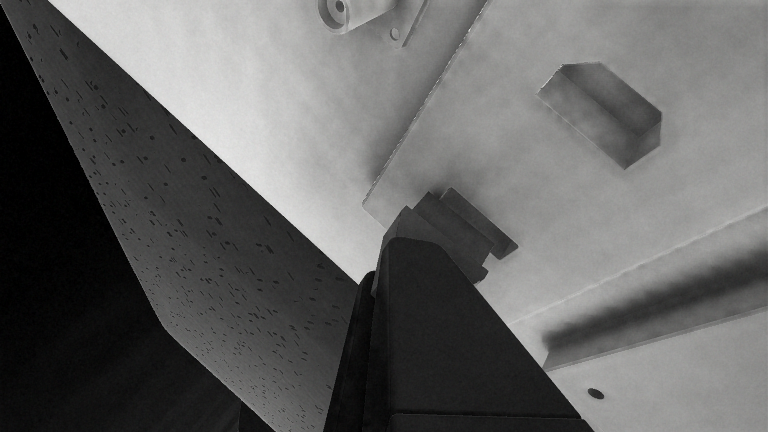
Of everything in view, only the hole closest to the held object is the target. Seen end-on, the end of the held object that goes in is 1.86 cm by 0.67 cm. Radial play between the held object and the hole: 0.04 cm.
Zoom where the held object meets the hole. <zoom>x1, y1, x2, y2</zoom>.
<zoom>350, 70, 570, 290</zoom>
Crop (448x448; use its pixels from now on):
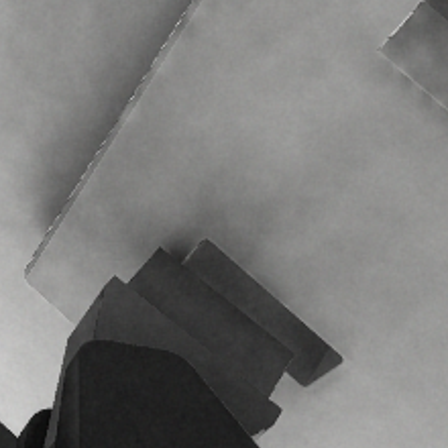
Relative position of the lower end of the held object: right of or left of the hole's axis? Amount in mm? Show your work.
Leading end at [211, 316], hole at [255, 314]
Gap along the axis ≈ 1.8 mm
Pushed straight in, it lands at [219, 307]
Its miss has a component of 32.7 px left
Scale that way ≈ 9.12 px/mm
Offset = 32.7 / 9.12 = 3.6 mm
Final answer: Left, 3.6 mm
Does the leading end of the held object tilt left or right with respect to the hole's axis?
Left
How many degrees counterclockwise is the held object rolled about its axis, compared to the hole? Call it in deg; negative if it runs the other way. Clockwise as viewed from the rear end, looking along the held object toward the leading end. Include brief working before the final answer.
Across its leading end, its midline runs from [146, 265] to [277, 369]
Matched to the hole, that would run from [148, 262] to [275, 371]
So it's rolled about 3° counterclockwise
Final answer: 3
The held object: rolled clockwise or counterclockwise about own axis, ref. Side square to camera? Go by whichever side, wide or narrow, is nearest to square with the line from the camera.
Clockwise
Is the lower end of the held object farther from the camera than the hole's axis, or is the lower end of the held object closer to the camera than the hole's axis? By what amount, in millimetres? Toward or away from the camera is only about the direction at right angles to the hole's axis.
Farther, 2.6 mm
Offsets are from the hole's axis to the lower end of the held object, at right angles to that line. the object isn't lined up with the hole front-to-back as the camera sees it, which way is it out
back, away from the camera
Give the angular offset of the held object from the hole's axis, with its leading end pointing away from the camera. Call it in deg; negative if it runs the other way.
6
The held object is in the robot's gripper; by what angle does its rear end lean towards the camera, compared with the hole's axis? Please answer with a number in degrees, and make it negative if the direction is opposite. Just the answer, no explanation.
6
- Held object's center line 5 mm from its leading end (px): [193, 342]
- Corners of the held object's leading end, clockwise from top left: [159, 246], [295, 353], [261, 384], [133, 282]
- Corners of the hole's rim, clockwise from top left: [205, 237], [344, 359], [302, 387], [173, 273]
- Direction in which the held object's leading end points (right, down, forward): [0.51, -0.53, 0.68]
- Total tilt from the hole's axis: 6 degrees
